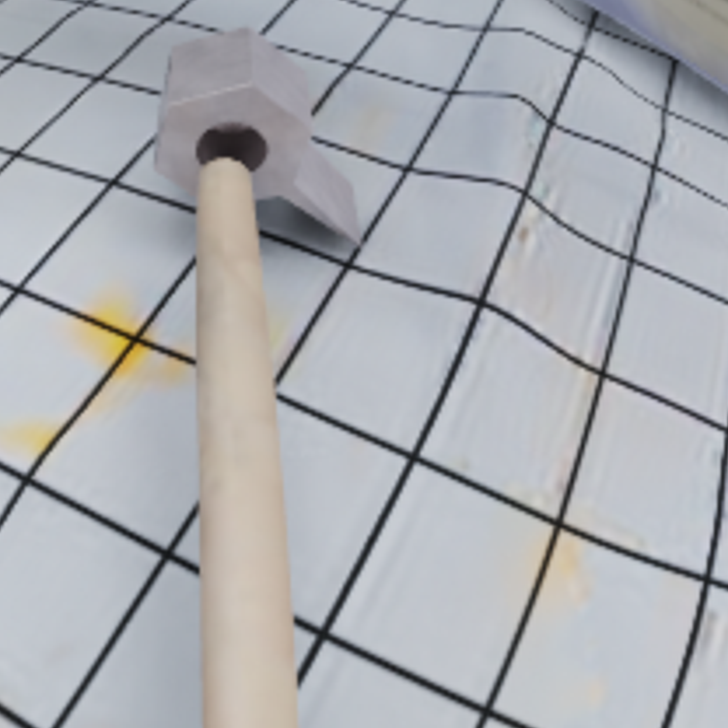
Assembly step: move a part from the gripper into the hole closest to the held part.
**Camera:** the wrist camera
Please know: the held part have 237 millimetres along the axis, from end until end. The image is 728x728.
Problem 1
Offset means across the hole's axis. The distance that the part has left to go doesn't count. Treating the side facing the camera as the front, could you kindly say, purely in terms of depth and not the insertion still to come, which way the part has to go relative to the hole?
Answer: Toward the back
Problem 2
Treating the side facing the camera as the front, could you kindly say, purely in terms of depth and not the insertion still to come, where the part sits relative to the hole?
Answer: In front of it
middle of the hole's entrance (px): [231, 151]
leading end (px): [224, 175]
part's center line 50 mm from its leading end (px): [230, 344]
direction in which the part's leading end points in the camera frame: [-0.02, -0.87, 0.49]
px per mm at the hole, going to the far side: 3.2
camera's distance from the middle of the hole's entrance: 20.4 cm
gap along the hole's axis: 14.5 mm
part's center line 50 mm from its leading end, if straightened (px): [224, 344]
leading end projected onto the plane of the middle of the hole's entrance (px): [224, 138]
